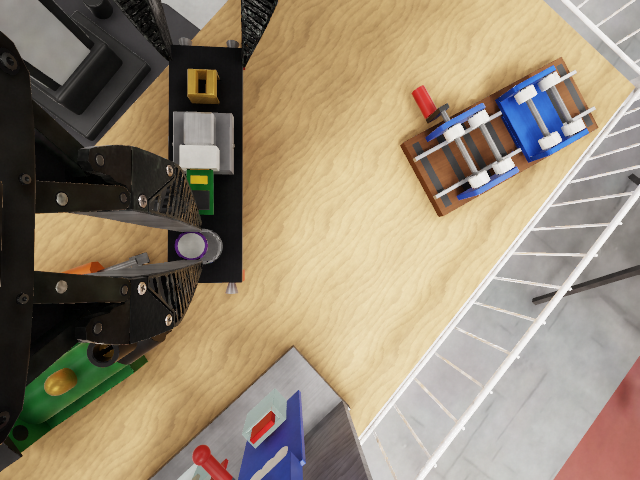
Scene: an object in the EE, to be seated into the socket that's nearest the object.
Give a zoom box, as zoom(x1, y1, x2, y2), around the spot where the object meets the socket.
zoom(150, 210, 250, 310)
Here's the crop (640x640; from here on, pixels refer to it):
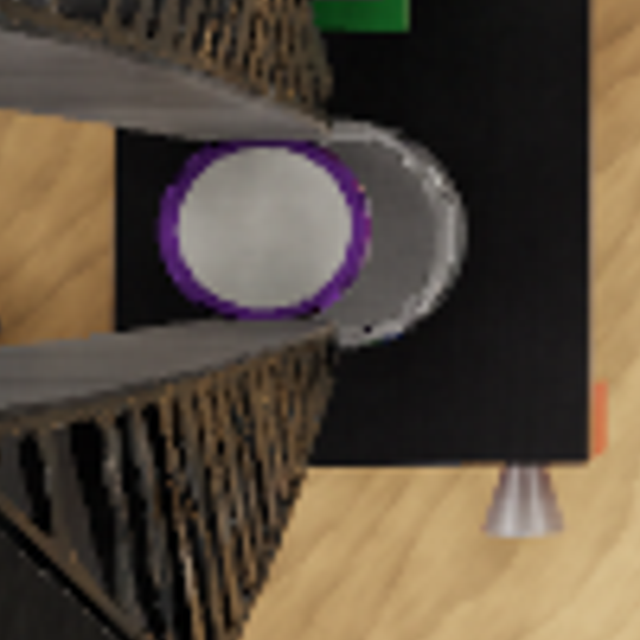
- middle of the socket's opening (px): (337, 234)
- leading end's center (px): (271, 229)
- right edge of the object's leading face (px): (371, 229)
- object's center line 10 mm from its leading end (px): (265, 228)
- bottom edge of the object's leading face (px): (271, 324)
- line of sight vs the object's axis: 3 deg
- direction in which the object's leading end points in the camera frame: [-0.30, 0.03, 0.95]
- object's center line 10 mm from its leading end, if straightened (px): (239, 229)
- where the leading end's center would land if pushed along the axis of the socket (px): (305, 229)
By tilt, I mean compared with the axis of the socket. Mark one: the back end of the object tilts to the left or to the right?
right
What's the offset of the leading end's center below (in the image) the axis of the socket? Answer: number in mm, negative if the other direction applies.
-0.5
